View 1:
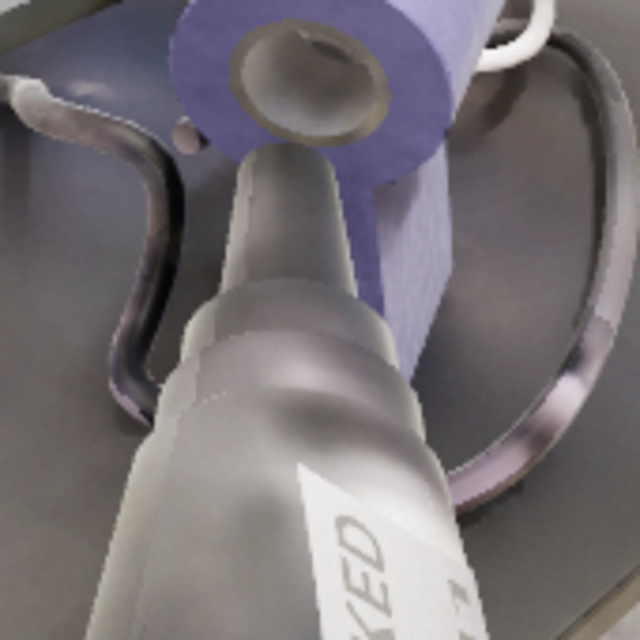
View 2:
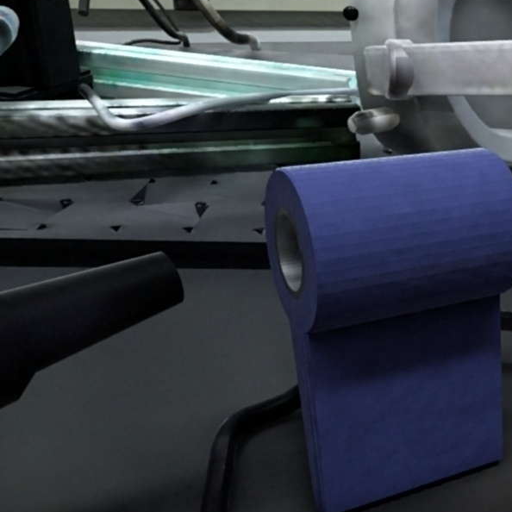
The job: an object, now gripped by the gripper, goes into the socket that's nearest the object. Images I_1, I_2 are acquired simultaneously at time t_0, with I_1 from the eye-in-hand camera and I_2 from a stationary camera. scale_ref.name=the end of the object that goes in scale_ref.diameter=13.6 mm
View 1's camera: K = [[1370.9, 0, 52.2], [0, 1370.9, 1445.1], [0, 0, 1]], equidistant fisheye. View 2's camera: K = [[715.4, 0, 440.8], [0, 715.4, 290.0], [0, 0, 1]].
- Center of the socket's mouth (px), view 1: (308, 84)
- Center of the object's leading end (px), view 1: (286, 174)
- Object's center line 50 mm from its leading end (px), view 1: (288, 507)
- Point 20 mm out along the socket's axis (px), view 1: (265, 156)
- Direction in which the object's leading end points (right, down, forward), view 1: [0.07, -1.00, -0.04]
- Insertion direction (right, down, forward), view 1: [0.33, -0.94, 0.05]
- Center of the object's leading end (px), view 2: (170, 277)
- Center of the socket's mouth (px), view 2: (288, 252)
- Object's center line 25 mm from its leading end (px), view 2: (25, 332)
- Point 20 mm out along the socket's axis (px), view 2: (185, 268)
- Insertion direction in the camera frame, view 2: [0.87, -0.17, 0.45]
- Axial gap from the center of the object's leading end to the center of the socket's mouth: 23.2 mm
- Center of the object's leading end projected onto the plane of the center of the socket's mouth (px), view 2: (293, 258)
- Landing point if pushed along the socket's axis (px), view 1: (335, 89)
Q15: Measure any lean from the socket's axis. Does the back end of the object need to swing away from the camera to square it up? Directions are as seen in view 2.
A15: Yes
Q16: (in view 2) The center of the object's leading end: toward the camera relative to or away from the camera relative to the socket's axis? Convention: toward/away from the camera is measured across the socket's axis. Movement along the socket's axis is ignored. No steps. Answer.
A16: Toward
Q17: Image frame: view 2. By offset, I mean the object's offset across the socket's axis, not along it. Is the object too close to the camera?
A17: Yes.
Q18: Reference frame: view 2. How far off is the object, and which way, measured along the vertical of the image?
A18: 1.2 mm toward the bottom
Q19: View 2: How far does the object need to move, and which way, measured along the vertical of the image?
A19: 1.2 mm toward the top
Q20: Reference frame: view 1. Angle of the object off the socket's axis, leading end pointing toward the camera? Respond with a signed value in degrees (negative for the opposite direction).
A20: 1
